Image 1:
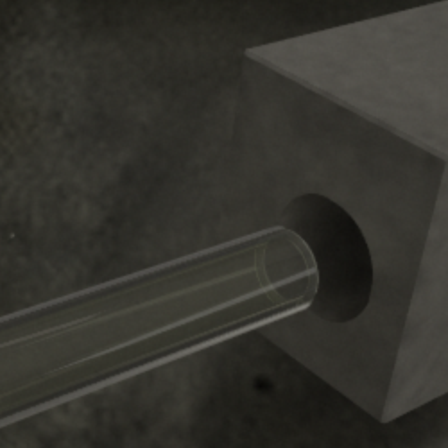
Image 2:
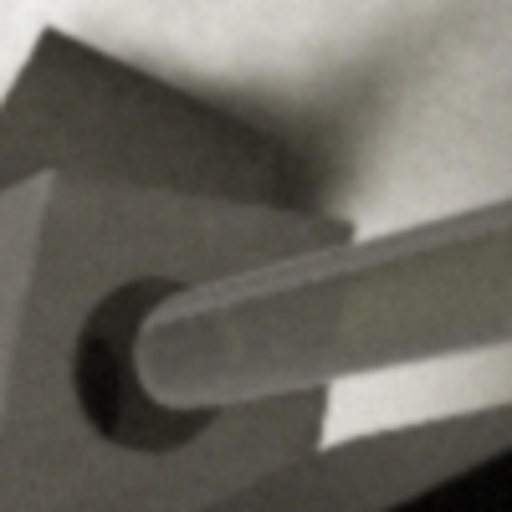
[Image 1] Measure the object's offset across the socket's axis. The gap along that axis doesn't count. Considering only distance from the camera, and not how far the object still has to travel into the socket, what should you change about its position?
Move it closer to the camera
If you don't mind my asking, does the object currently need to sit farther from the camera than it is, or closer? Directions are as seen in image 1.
closer
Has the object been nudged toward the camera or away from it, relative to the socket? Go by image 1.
Away from it
